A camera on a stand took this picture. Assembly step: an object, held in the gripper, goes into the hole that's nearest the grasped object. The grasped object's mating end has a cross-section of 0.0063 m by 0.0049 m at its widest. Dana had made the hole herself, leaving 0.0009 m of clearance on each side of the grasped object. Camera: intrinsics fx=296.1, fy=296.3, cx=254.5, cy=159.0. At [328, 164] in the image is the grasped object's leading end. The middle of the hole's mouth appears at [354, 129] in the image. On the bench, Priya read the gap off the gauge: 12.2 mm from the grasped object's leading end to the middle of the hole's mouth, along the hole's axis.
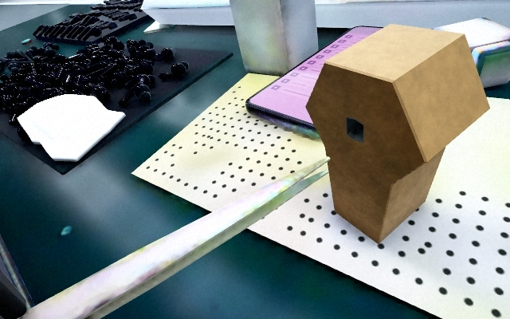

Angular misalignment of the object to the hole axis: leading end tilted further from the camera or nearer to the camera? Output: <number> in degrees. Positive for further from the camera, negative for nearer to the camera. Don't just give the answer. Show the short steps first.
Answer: If it were straight, the object would be seen about 60° from end-on
It's seen about 53° from end-on
Its tail end leans 60 - 53 = 7° nearer to the camera, so its leading end points further from the camera
=> 7
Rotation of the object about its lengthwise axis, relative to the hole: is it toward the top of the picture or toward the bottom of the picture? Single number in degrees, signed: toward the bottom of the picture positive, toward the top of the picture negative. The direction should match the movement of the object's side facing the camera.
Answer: 2
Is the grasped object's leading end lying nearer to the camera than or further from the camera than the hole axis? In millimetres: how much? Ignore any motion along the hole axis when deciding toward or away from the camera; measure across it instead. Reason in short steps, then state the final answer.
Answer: Leading end at [328, 164], hole at [354, 129]
Gap along the axis ≈ 12.2 mm
Pushed straight in, it lands at [353, 146]
Its miss has a component of 11.4 px further from the camera
Scale that way ≈ 1.82 px/mm
Offset = 11.4 / 1.82 = 6.3 mm
=> Further, 6.3 mm
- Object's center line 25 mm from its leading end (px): [269, 197]
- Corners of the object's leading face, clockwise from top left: [327, 156], [330, 158], [329, 172], [326, 170]
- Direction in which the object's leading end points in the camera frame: [0.82, -0.39, 0.43]
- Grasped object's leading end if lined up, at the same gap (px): [328, 148]
